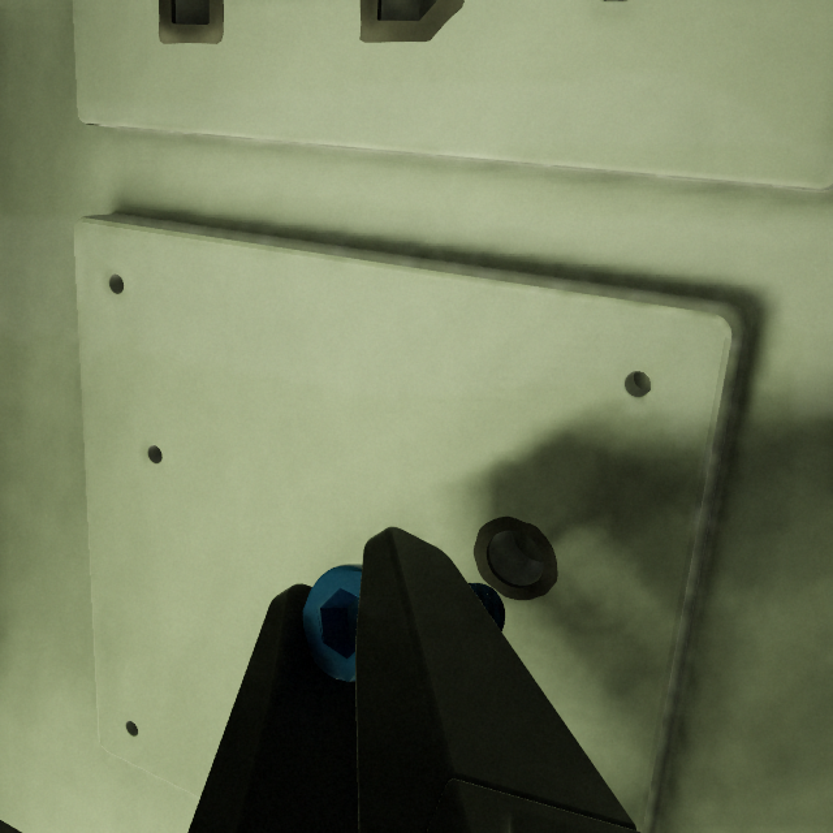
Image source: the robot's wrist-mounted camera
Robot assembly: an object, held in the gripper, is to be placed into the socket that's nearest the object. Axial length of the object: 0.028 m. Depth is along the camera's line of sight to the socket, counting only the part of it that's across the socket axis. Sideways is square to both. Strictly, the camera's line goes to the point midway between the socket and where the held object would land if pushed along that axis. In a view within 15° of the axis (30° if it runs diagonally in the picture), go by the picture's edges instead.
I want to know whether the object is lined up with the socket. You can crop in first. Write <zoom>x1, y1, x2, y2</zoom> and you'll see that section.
<zoom>410, 480, 610, 680</zoom>
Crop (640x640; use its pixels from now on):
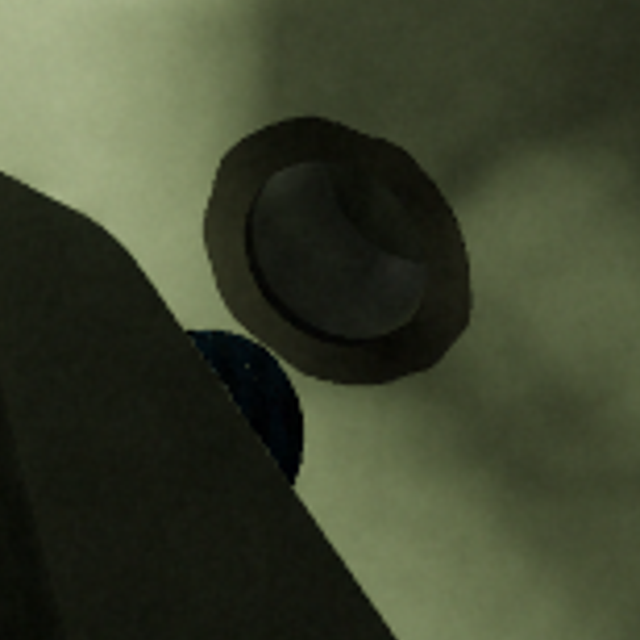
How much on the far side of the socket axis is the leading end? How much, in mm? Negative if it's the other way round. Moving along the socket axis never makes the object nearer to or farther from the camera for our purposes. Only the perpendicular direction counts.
4.4
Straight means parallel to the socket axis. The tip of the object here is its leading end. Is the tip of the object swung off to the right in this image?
Yes.
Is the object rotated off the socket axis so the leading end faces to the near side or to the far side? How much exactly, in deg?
far side, 9.7°
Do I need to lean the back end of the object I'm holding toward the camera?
No.
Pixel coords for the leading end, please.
(225, 428)
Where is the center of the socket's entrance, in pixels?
(333, 254)
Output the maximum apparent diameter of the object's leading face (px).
200 px
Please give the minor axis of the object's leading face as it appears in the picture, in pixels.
161 px
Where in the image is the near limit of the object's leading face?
(290, 370)
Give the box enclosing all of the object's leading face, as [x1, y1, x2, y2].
[145, 329, 307, 528]
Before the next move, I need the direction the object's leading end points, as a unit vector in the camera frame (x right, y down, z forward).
[0.61, 0.14, 0.78]
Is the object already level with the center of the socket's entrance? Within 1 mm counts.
no
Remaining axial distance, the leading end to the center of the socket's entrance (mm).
9.0 mm
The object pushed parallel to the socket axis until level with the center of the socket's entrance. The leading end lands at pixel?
(306, 343)
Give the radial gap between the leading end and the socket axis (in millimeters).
4.8 mm
